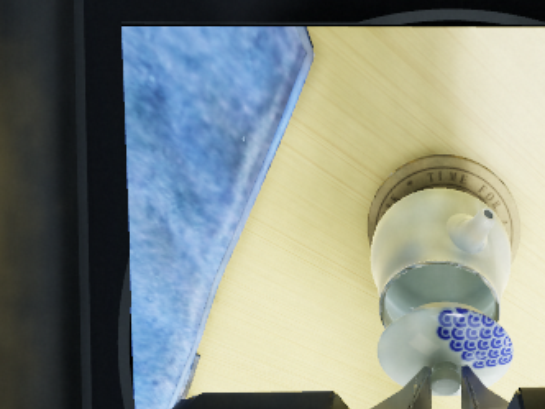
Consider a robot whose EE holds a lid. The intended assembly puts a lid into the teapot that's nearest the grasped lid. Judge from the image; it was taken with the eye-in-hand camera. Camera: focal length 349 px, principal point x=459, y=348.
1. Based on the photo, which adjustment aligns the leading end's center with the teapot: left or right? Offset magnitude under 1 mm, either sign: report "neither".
left
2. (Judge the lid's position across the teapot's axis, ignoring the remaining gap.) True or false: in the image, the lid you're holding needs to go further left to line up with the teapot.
True
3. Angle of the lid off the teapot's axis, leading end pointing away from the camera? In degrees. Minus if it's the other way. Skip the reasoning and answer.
-4.6
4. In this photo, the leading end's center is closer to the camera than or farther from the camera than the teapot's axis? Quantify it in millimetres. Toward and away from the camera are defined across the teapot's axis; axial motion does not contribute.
3.4 mm farther
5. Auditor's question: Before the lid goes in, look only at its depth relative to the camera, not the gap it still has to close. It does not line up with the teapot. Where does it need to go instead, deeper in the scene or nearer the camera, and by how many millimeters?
Nearer the camera, 3.4 mm
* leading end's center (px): x=445, y=340
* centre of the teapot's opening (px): x=440, y=315
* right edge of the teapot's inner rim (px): x=496, y=316
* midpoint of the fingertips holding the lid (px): x=444, y=362
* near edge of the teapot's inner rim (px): x=440, y=264
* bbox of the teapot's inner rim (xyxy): [383, 264, 496, 354]
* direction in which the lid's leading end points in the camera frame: [-0.01, -0.75, 0.66]
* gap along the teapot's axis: 15.4 mm
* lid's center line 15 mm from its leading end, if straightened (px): x=445, y=362
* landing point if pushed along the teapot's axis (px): x=446, y=320
